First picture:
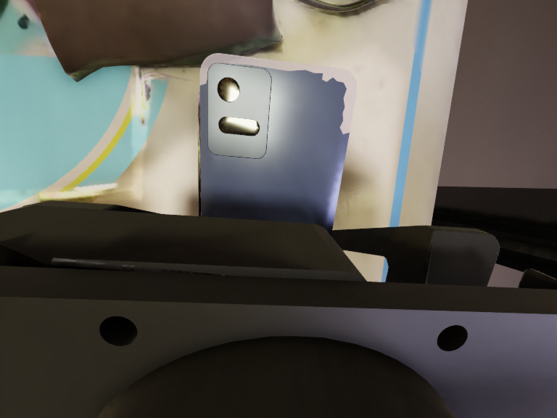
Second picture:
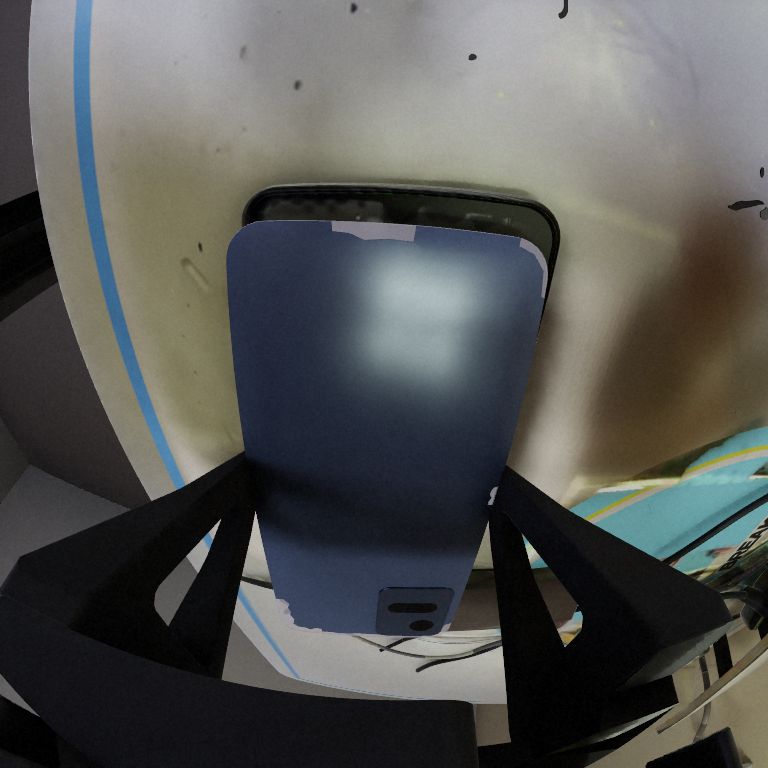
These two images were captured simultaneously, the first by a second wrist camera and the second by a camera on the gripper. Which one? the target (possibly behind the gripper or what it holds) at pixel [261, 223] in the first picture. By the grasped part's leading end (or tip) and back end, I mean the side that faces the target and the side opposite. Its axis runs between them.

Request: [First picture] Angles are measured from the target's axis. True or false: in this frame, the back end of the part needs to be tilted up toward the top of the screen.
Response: True
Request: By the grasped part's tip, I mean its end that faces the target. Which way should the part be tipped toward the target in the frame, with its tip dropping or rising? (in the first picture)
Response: dropping
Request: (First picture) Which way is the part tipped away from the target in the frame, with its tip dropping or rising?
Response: rising
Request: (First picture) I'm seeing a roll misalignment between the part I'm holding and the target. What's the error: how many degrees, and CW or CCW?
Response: 2° CW
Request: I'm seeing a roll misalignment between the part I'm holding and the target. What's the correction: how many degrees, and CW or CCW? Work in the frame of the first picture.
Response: 2° CCW
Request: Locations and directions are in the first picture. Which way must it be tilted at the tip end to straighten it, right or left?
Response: left
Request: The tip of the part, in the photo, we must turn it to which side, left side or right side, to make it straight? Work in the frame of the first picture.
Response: left
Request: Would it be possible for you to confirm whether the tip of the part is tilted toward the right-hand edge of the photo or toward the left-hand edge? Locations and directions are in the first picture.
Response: It is tilted toward the right-hand edge.
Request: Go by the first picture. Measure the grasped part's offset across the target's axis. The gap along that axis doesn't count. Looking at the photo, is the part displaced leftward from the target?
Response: No
